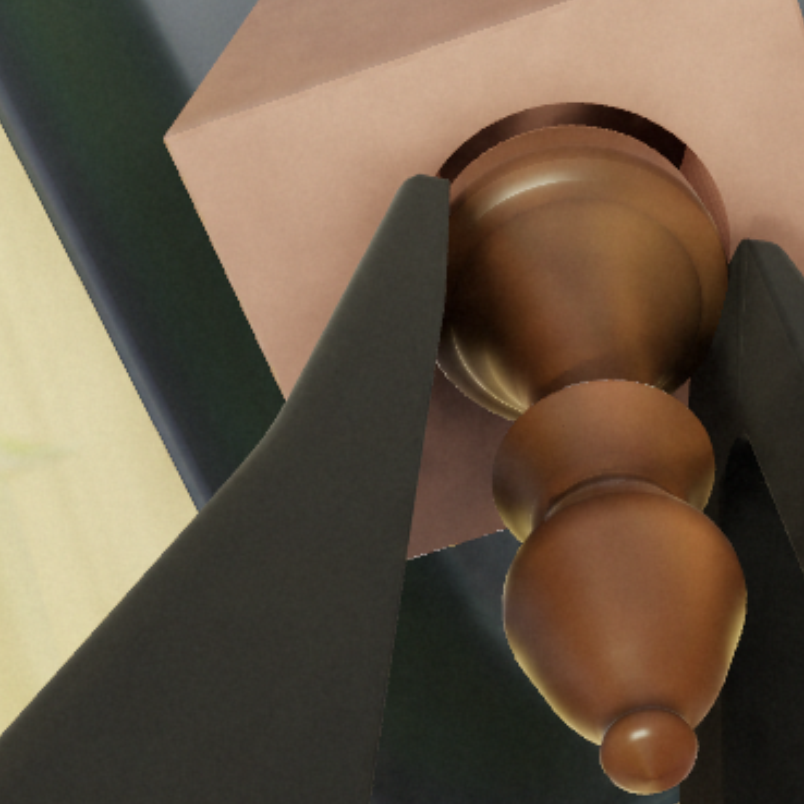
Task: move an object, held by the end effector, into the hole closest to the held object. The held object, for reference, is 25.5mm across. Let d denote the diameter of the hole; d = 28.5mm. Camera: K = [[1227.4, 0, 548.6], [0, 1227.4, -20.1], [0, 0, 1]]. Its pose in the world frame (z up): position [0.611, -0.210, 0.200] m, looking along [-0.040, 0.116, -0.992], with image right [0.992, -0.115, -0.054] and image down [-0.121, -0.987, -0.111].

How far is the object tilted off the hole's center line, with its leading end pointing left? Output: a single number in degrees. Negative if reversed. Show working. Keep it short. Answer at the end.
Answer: Leading end at (567,249)
30 mm back along its center line: (606,490)
If it were straight, that would be at (589,477)
The difference has a component of 15.7 px right
At about 15.83 px/mm, that's 15.7 / 15.83 = 1.0 mm
Its back end leans asin(1.0 / 30) = 2° that way, so its leading end points left
Final answer: 2

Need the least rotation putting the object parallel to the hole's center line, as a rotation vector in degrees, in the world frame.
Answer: [-2, -2, -1]

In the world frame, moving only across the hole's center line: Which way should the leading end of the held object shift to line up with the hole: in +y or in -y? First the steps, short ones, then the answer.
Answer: Move right ≈ 0.4 mm, along [1.00, -0.01, -0.05]
Move away from the camera ≈ 2.0 mm, along [-0.03, -0.93, -0.38]
y: 0.4 × -0.01 + 2.0 × -0.93 = -1.9 mm
Final answer: -y

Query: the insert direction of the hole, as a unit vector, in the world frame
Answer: [-0.04, 0.38, -0.92]

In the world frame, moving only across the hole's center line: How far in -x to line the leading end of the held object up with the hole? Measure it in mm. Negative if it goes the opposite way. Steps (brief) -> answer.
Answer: Move right ≈ 0.4 mm, along [1.00, -0.01, -0.05]
Move away from the camera ≈ 2.0 mm, along [-0.03, -0.93, -0.38]
x: 0.4 × 1.0 + 2.0 × -0.03 = 0.3 mm
Final answer: -0.3

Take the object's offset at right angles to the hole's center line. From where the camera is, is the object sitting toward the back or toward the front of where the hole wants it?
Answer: front

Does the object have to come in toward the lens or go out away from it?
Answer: out

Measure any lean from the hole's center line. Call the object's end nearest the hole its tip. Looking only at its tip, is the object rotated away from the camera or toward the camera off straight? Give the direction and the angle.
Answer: Toward the camera, 2°

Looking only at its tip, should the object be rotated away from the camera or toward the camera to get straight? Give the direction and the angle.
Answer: Away from the camera, 2°
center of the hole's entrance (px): (572,251)
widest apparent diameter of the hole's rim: 317 px
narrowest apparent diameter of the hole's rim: 286 px
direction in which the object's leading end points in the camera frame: [-0.07, -0.30, 0.95]
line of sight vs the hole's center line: 28°
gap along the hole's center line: 3.3 mm
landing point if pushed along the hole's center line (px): (565,231)
